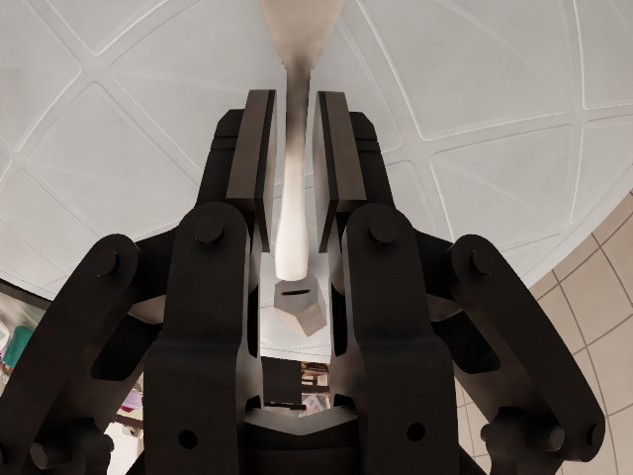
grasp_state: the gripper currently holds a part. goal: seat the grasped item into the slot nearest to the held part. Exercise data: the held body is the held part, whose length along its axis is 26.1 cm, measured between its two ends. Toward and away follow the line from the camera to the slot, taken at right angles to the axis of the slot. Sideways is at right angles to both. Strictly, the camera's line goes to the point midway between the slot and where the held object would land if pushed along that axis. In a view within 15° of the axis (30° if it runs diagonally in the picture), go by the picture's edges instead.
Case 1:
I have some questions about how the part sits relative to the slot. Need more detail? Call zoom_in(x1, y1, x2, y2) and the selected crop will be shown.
zoom_in(200, 210, 330, 340)
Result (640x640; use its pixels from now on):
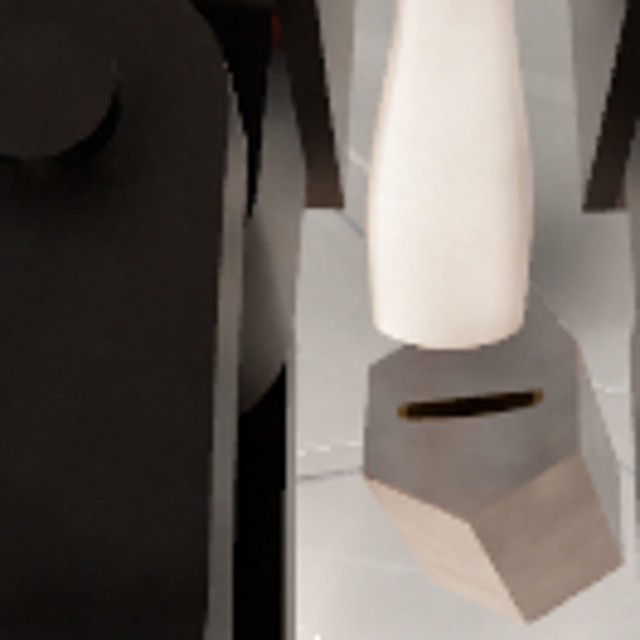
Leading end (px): [448, 344]
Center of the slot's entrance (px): [469, 406]
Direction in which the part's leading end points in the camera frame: [-0.07, 0.55, 0.84]
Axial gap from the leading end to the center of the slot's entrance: 21 mm
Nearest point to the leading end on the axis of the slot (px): [428, 318]
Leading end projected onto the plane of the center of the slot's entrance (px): [489, 431]
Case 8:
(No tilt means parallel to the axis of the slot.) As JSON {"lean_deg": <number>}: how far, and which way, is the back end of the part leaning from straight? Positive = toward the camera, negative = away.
{"lean_deg": 14}
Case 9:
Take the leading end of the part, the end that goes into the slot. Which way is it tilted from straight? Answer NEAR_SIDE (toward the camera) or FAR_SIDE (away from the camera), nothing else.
FAR_SIDE
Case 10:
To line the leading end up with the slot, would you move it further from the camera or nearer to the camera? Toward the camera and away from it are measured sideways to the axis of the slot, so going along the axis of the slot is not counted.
Further
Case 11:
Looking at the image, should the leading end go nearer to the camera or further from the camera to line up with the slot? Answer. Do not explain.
Further
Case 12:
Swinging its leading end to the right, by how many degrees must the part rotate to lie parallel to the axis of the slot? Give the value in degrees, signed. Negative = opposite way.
9
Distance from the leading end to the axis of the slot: 5 mm
